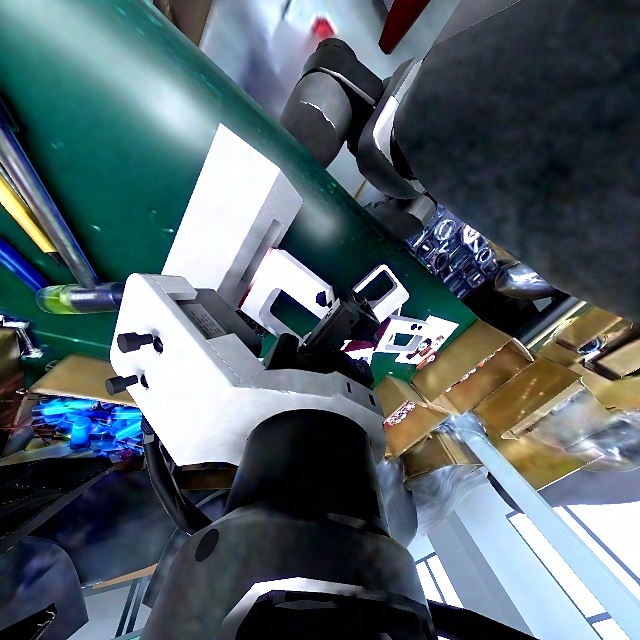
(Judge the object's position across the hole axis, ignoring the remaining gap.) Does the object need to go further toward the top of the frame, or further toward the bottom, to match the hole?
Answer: Further toward the top

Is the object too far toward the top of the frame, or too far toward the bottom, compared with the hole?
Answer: Too far toward the bottom

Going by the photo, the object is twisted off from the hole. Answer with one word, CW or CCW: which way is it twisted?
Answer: CCW
